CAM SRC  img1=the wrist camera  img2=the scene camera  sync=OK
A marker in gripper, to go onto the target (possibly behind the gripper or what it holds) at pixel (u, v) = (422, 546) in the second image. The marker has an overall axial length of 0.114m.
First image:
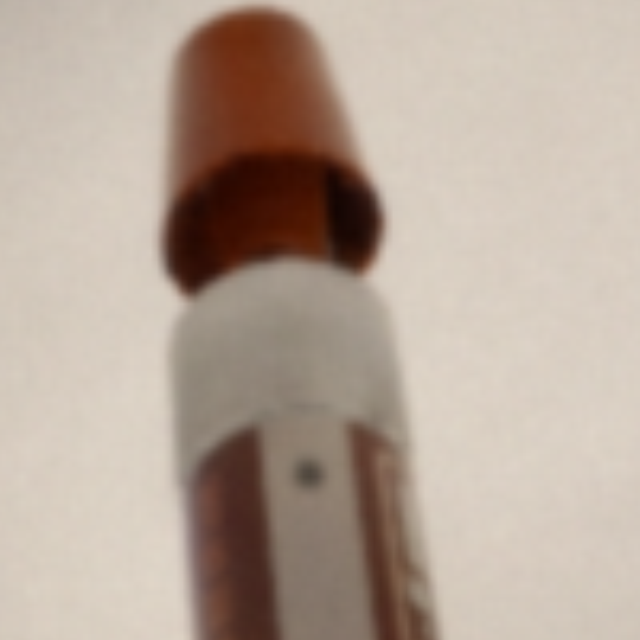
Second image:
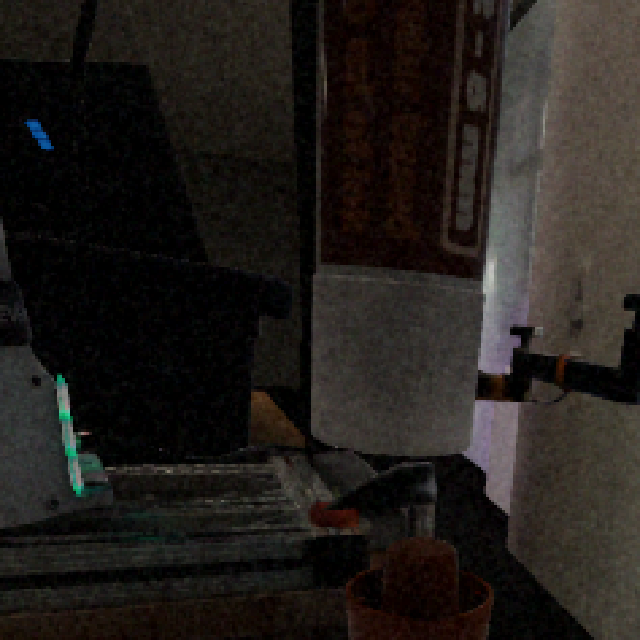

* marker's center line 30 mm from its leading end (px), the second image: (409, 128)

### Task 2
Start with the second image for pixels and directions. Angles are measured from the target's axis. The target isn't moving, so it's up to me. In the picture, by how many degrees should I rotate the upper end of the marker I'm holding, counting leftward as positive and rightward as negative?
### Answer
2°

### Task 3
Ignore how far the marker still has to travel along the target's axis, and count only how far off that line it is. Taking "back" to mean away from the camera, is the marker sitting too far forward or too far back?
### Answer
too far forward

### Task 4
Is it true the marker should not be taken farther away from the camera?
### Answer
No
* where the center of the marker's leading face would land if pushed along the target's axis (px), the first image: (265, 241)
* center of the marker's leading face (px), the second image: (392, 440)
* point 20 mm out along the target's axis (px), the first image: (302, 443)
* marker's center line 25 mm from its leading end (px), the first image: (306, 577)
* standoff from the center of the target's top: 13.1 mm

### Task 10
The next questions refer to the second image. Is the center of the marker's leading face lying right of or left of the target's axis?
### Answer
left

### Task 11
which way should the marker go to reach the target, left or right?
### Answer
right
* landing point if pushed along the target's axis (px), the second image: (389, 549)
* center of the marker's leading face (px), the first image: (280, 345)
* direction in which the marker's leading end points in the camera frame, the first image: [0.02, -0.79, 0.61]
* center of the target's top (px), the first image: (278, 280)

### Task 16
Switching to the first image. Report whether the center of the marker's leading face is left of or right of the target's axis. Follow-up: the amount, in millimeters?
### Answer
left, 0.6 mm
